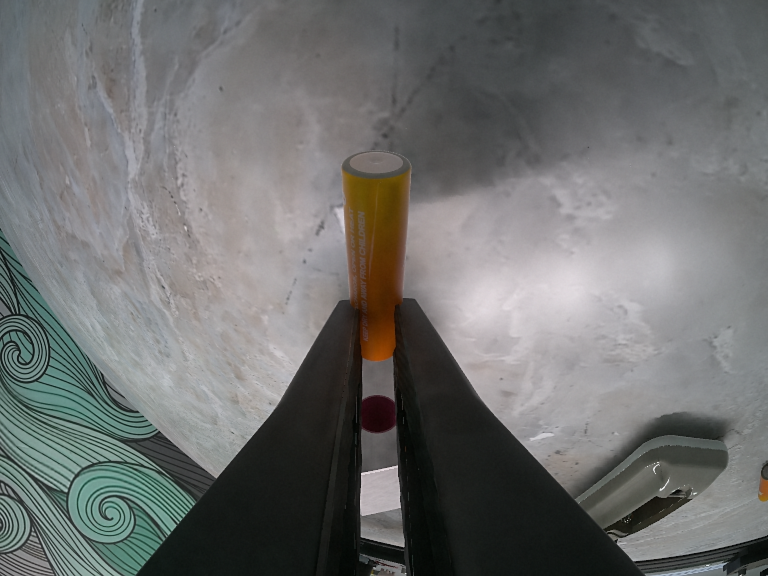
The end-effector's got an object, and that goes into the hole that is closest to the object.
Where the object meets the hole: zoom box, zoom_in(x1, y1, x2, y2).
zoom_in(110, 110, 480, 480)
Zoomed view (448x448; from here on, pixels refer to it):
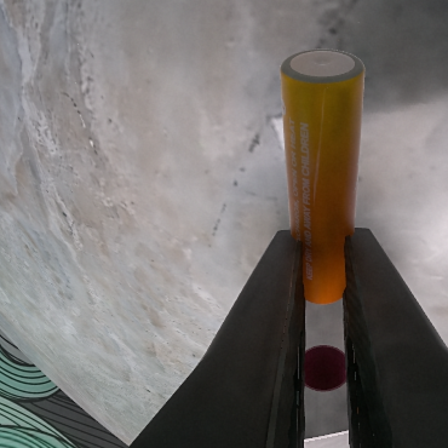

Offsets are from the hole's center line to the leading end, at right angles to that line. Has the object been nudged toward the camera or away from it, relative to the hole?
Away from it

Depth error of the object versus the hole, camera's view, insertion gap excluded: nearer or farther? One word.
farther

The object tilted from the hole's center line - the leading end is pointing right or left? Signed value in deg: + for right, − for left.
0
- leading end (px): (322, 286)
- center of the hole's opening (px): (323, 367)
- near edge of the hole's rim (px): (324, 389)
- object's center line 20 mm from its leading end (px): (322, 209)
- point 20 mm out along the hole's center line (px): (322, 316)
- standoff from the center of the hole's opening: 26 mm
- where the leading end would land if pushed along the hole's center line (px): (323, 359)
